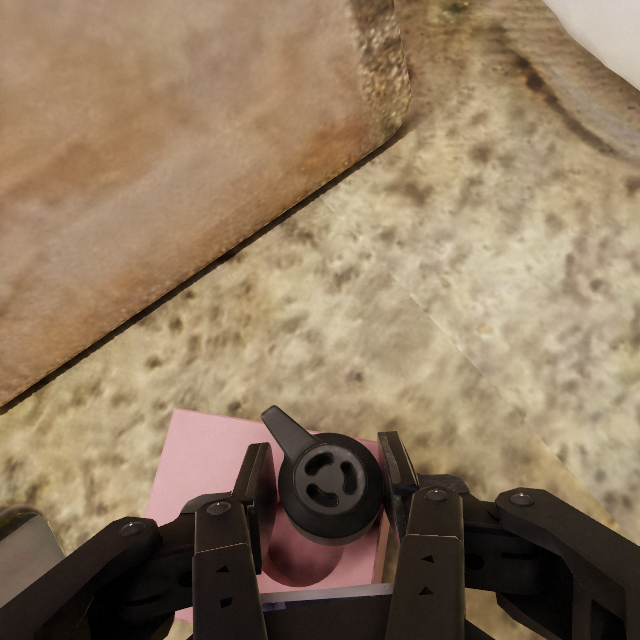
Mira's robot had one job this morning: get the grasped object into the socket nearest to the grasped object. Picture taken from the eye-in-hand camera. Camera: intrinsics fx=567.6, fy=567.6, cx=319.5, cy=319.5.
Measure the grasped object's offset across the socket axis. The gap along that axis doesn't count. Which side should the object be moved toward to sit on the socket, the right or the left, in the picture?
left
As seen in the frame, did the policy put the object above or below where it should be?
Above
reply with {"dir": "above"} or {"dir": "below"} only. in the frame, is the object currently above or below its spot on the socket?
{"dir": "above"}
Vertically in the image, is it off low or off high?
High
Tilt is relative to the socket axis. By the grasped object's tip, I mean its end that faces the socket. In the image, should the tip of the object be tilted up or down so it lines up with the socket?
up
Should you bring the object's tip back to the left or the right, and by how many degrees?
The right, 10°
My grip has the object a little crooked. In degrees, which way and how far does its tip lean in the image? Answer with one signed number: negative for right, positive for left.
10°
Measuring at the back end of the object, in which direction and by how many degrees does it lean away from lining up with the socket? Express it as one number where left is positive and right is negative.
-10°
